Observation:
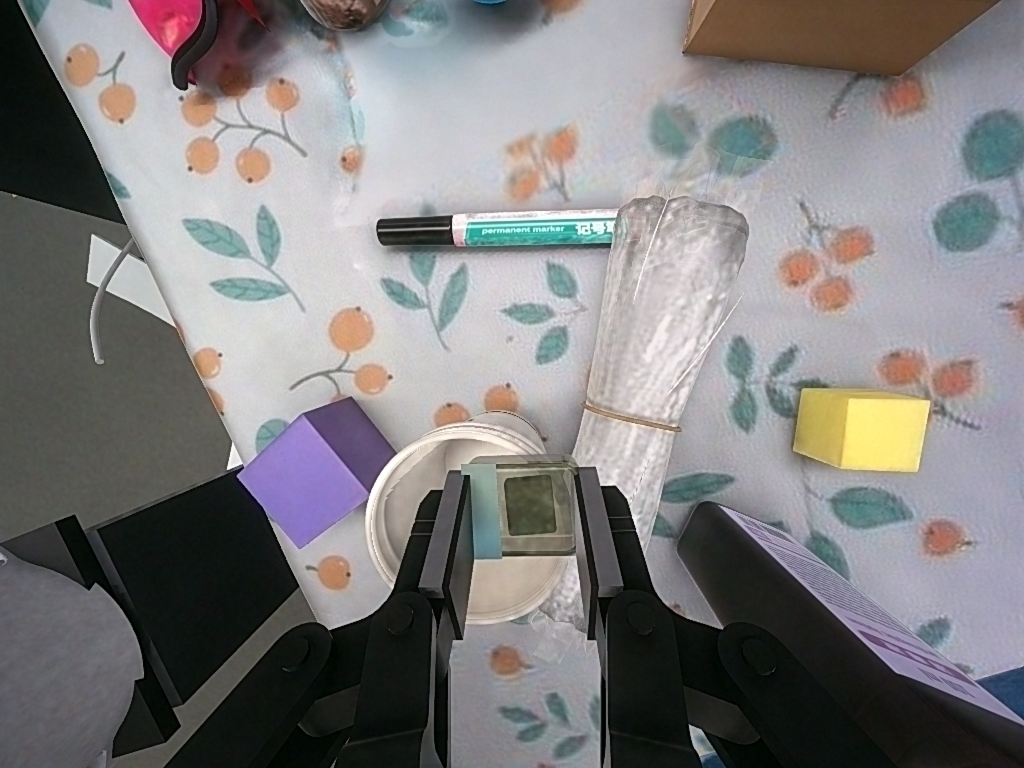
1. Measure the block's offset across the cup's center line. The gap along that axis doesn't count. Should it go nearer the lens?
No

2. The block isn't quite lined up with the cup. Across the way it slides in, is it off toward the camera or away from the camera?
toward

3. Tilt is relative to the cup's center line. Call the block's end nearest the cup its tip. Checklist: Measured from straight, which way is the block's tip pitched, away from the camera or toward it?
The tip is pitched 5° away from the camera.

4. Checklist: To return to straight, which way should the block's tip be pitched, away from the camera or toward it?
The tip should be pitched 5° toward the camera.

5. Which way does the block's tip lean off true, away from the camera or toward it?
Away

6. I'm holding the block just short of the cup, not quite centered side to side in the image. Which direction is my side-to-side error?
Rightward.

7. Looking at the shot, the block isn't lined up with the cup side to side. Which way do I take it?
Left

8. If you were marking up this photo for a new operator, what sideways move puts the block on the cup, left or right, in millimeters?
Left, 15.4 mm
